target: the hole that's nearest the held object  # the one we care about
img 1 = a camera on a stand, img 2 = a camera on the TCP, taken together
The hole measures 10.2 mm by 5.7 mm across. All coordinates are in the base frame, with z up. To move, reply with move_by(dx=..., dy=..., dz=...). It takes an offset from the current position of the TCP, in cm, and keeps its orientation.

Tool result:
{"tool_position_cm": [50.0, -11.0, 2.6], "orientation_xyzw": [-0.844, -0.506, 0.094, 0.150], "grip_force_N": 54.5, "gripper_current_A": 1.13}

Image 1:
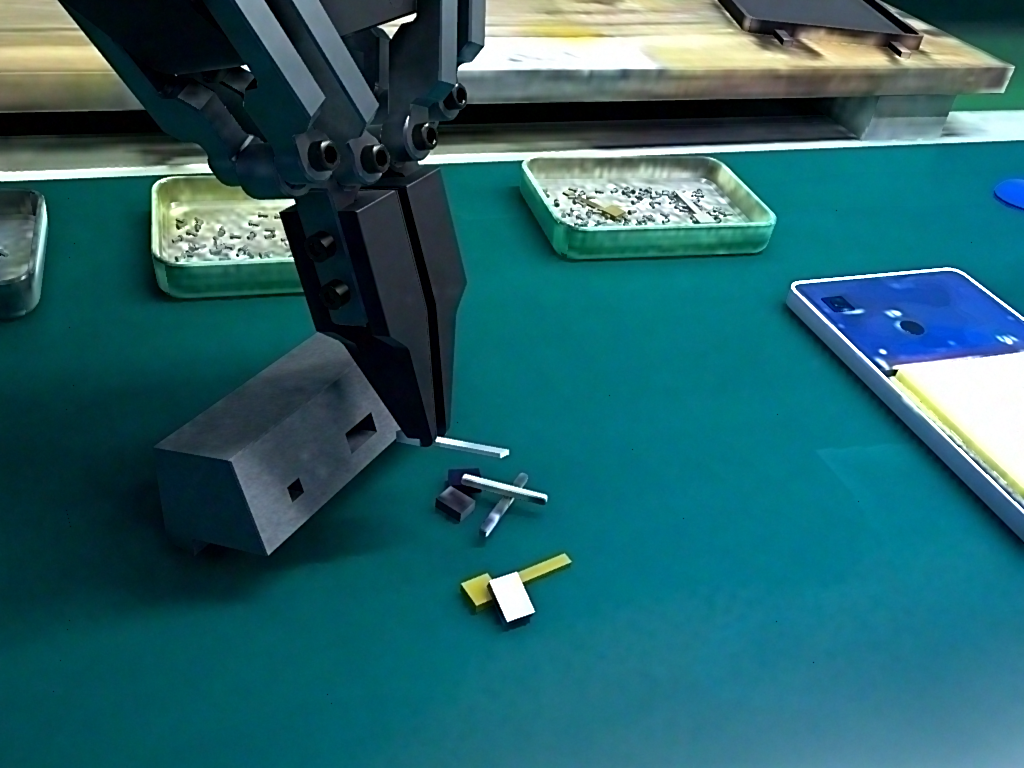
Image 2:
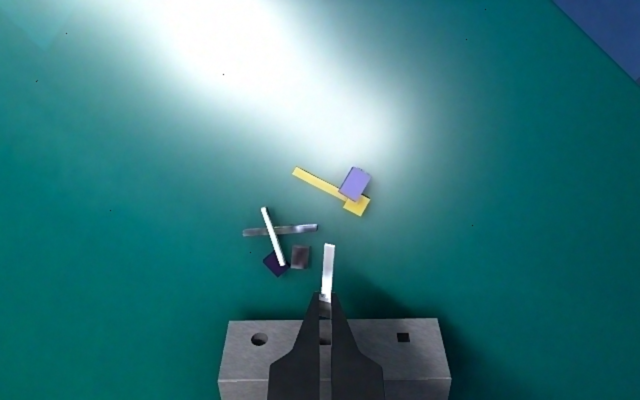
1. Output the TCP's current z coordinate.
2.6
